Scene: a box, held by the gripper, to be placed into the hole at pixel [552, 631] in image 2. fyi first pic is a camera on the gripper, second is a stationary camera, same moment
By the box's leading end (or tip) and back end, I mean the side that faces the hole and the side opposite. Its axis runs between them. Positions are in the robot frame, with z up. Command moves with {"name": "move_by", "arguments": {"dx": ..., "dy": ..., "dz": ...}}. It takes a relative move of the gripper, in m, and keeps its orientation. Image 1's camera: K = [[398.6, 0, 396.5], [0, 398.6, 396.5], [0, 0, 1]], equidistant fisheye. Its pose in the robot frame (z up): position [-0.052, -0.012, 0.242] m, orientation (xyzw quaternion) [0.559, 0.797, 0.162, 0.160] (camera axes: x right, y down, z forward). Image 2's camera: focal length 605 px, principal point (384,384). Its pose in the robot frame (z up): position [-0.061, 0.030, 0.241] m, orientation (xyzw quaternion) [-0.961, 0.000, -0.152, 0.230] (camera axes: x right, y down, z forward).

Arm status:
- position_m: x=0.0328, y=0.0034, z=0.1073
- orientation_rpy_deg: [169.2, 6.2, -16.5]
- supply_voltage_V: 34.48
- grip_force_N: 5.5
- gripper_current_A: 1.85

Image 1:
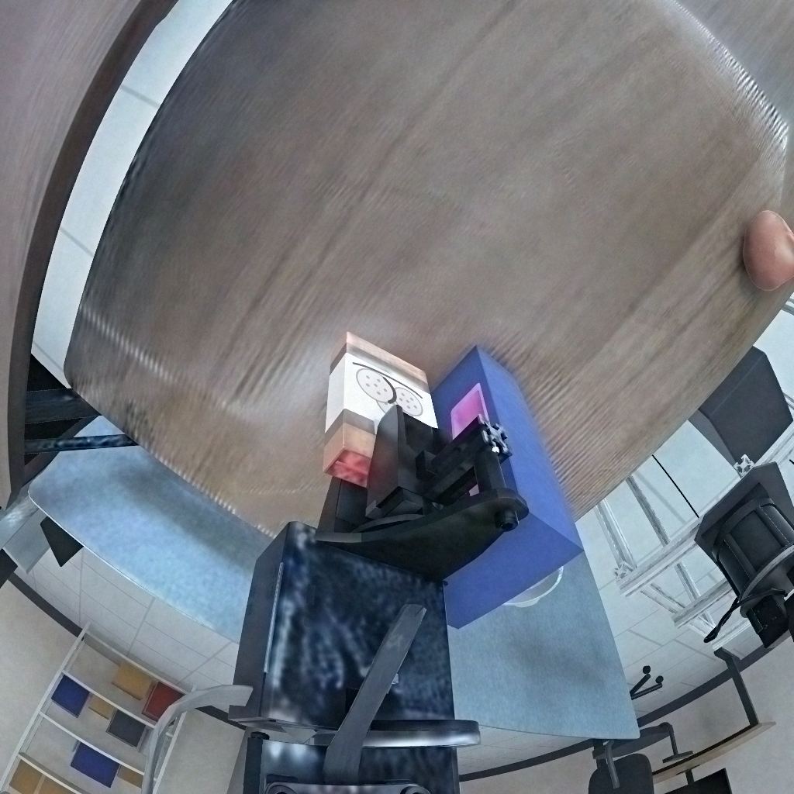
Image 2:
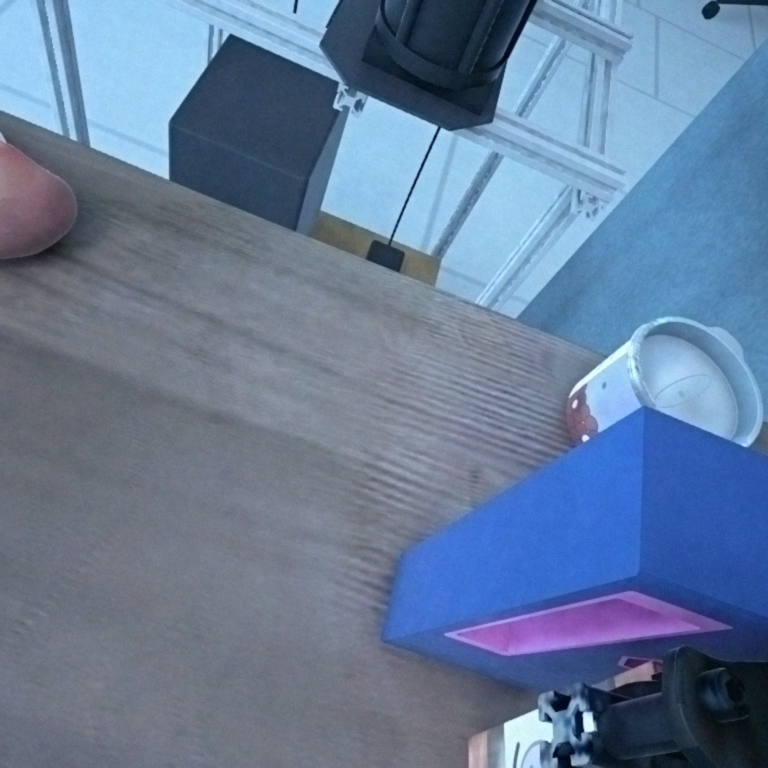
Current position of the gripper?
x=0.0328, y=0.0034, z=0.1073
